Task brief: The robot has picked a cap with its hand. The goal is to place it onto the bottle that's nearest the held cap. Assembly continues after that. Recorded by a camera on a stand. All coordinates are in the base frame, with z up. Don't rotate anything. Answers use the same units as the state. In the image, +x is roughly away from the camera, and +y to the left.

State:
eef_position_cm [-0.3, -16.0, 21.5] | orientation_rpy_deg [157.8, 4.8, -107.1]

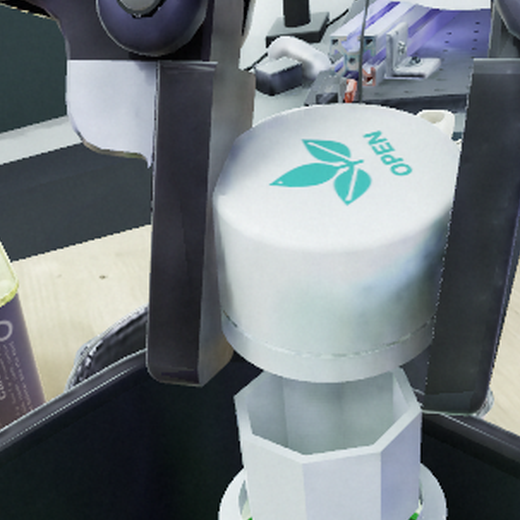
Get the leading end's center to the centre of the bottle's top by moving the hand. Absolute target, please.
[-1.3, -15.7, 20.7]

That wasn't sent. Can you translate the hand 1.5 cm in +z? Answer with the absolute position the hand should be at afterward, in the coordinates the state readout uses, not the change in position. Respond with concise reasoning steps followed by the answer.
Now at [-0.3, -16.0, 21.5]
Move by [0.0, 0.0, 1.5]
x: -0.3 + 0.0 = -0.3
y: -16.0 + 0.0 = -16.0
z: 21.5 + 1.5 = 23.0
So: [-0.3, -16.0, 23.0]
